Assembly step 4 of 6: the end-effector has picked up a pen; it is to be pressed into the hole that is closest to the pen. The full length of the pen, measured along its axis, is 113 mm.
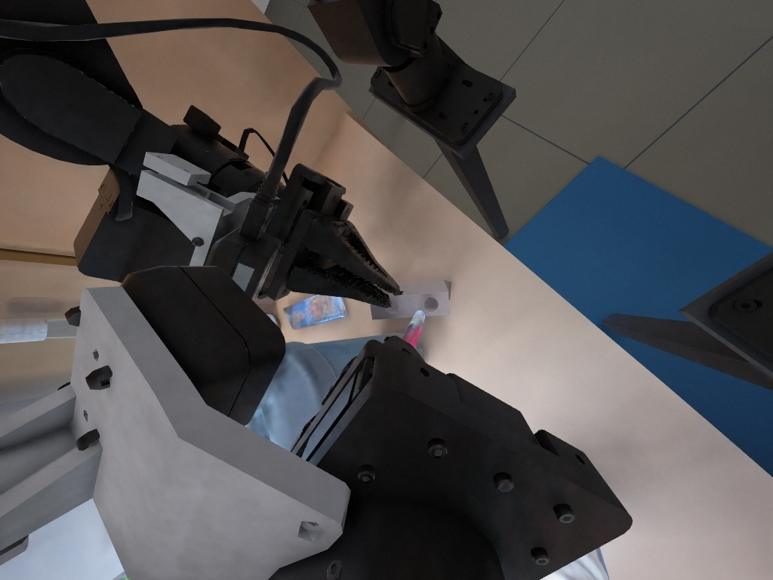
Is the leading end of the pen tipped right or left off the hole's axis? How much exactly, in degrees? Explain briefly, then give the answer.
Leading end at [421, 312]
50 mm back along its center line: [413, 331]
If it were straight, that would be at [423, 337]
The difference has a component of 8.8 px left
At about 1.23 px/mm, that's 8.8 / 1.23 = 7.2 mm
Its tail end leans asin(7.2 / 50) = 8° that way, so its leading end points right
So: right, 8°
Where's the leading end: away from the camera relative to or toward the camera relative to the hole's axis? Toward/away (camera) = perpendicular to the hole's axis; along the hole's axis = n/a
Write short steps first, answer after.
Leading end at [421, 312], hole at [431, 304]
Gap along the axis ≈ 4.9 mm
Pushed straight in, it lands at [421, 310]
Its miss has a component of 4.4 px away from the camera
Scale that way ≈ 0.9 px/mm
Offset = 4.4 / 0.9 = 4.9 mm
So: away
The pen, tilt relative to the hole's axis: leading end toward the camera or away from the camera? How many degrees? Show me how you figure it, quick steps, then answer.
Leading end at [421, 312]
50 mm back along its center line: [413, 331]
If it were straight, that would be at [423, 337]
The difference has a component of 7.1 px toward the camera
At about 1.09 px/mm, that's 7.1 / 1.09 = 6.5 mm
Its tail end leans asin(6.5 / 50) = 7° that way, so its leading end points away from the camera
So: away, 7°
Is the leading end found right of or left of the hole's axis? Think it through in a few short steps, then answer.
Leading end at [421, 312], hole at [431, 304]
Gap along the axis ≈ 4.9 mm
Pushed straight in, it lands at [421, 310]
Its miss has a component of 10.8 px left
Scale that way ≈ 0.99 px/mm
Offset = 10.8 / 0.99 = 10.9 mm
So: left
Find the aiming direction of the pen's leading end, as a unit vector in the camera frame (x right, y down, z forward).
[0.26, -0.21, 0.94]
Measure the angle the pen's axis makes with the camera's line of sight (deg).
19°
